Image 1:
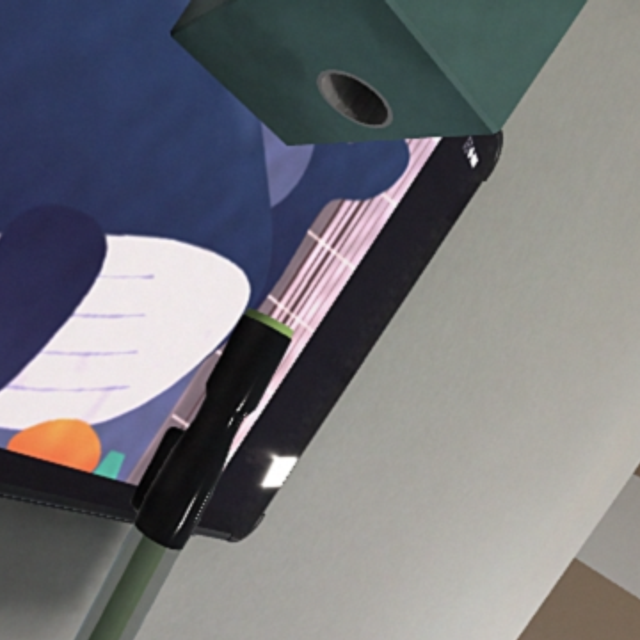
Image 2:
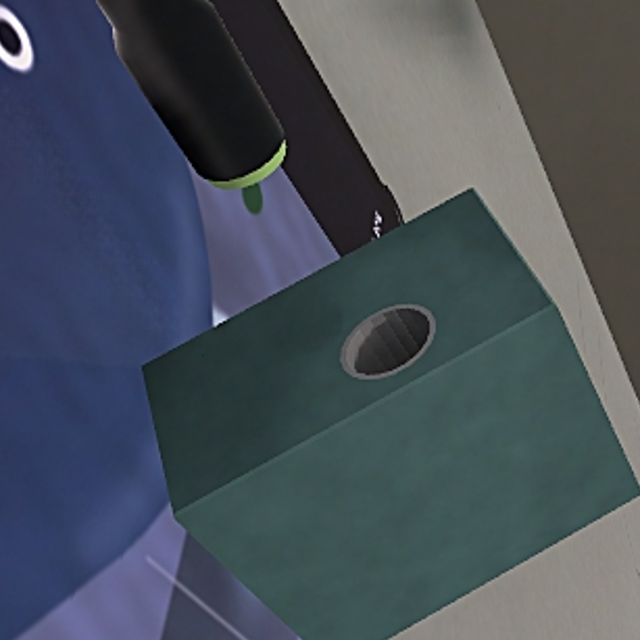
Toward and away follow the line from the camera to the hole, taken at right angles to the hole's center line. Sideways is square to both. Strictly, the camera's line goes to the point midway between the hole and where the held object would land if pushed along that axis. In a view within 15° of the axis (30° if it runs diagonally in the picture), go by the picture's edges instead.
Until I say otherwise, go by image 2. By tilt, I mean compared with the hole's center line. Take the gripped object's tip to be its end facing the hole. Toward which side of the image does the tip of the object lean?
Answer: Left
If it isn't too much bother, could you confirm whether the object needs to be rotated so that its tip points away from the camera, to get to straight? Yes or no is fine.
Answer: No
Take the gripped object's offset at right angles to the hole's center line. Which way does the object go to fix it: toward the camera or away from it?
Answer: Away from the camera, 10.3 mm.
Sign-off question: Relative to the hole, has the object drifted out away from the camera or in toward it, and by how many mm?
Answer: In toward the camera, 10.3 mm
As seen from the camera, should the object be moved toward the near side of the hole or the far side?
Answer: far
